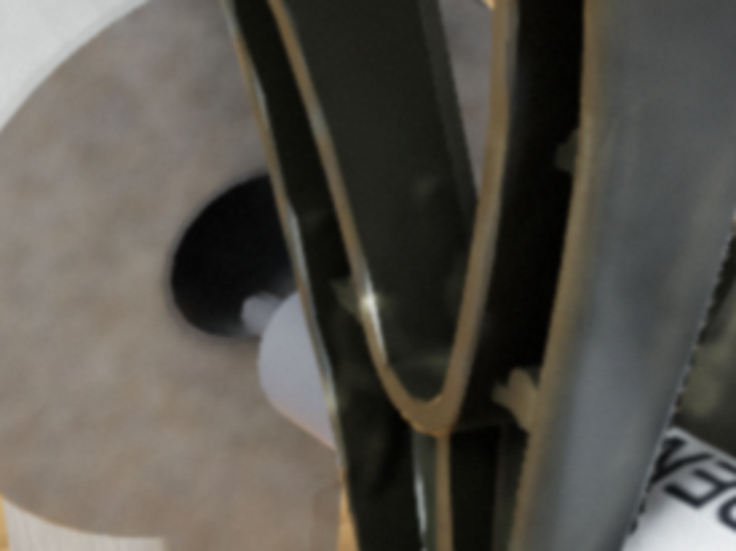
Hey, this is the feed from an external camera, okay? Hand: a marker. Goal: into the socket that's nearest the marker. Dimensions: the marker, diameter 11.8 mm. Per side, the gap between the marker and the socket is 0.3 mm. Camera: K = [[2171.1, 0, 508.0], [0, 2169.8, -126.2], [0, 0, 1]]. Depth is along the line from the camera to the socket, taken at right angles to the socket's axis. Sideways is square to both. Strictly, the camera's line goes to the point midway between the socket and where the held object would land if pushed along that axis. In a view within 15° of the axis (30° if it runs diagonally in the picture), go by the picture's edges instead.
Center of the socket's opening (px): [258, 256]
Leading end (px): [253, 307]
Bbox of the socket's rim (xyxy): [170, 173, 343, 337]
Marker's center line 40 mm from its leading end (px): [615, 531]
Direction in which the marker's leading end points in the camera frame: [-0.56, -0.12, 0.82]
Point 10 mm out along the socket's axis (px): [326, 339]
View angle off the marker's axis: 33 deg

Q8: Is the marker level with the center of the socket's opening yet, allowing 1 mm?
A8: Yes
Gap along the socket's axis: 0.7 mm
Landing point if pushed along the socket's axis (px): [248, 301]
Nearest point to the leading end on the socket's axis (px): [262, 261]

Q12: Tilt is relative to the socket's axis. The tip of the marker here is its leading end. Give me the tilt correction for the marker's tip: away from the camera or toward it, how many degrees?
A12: Toward the camera, 11°

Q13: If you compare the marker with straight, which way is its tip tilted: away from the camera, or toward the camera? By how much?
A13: Away from the camera, 11 degrees

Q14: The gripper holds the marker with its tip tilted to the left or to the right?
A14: The tip is tilted to the left.

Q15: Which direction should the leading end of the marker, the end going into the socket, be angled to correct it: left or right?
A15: right

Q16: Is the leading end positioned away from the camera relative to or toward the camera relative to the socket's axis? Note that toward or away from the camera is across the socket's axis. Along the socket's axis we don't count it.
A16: Away

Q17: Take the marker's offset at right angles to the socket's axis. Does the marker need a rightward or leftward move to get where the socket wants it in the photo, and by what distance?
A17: Rightward, 2.3 mm

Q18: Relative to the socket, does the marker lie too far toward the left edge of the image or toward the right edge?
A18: It lies too far toward the left edge.
